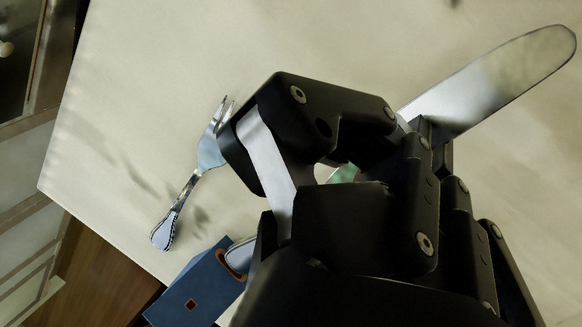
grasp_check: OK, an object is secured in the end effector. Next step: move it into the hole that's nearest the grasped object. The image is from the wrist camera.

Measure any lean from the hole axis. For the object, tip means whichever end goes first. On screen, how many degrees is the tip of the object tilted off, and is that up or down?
12°, down
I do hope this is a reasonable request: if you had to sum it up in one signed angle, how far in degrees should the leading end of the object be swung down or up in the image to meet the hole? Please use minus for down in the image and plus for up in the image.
+12°
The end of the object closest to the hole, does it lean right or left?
It leans left.
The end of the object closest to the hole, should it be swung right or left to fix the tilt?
It should be swung right.
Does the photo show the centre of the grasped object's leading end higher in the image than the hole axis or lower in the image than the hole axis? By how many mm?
Lower, 0.7 mm
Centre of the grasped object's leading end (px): (231, 265)
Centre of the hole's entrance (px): (231, 265)
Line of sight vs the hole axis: 9°
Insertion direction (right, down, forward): [-0.25, 0.34, 0.91]
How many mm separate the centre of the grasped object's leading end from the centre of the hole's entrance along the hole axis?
Hard to tell from nearly end-on: about 0 to 31 mm. A side view would settle it.
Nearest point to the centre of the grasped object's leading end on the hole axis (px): (231, 264)
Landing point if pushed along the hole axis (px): (231, 265)
